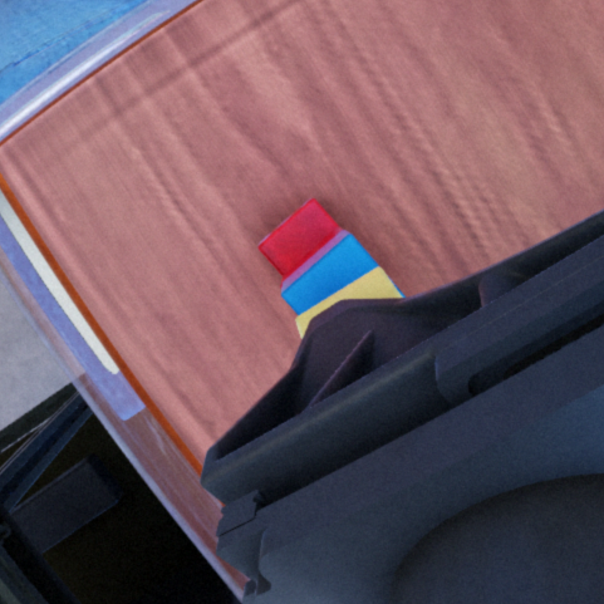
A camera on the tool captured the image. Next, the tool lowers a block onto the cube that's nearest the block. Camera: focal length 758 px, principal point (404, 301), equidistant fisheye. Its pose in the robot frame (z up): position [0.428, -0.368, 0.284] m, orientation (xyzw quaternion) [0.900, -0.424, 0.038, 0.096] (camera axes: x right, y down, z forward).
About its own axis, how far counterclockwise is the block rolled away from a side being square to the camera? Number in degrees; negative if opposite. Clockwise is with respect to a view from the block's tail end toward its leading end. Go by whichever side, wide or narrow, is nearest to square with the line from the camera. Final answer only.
5

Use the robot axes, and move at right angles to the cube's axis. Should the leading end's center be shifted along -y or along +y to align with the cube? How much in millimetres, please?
8 mm +y

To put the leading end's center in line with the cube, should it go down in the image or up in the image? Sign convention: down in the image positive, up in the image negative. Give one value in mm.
-8

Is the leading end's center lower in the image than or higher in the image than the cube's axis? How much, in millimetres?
8 mm lower

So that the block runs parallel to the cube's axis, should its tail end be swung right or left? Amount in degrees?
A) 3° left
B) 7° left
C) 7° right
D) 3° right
B

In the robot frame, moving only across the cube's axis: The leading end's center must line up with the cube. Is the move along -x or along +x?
+x

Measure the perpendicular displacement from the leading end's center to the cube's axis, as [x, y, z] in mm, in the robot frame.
[3.4, 8.1, 0.0]

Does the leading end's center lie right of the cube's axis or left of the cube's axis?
Right

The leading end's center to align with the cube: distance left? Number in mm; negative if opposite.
4

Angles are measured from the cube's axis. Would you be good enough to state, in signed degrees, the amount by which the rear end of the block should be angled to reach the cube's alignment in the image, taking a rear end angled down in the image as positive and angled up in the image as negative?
-14°

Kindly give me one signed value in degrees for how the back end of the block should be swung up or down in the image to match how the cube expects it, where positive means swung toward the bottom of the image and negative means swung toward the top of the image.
-14°

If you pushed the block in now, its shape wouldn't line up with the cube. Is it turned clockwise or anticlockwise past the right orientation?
It's turned clockwise past it.

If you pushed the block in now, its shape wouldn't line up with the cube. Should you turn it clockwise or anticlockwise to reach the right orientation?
Turn it anticlockwise.

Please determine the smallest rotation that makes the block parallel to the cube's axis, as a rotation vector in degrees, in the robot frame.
[-15, 6, 0]
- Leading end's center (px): (362, 330)
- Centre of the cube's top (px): (346, 299)
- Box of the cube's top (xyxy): [278, 231, 412, 365]
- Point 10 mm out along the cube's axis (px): (348, 303)
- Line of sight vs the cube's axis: 9°

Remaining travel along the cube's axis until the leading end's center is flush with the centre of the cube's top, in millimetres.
Unclear when looking along the axis: about 0 to 21 mm. A side view would settle it.
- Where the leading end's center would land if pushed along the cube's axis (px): (359, 324)
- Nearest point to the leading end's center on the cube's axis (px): (348, 304)
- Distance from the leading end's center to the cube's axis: 9 mm
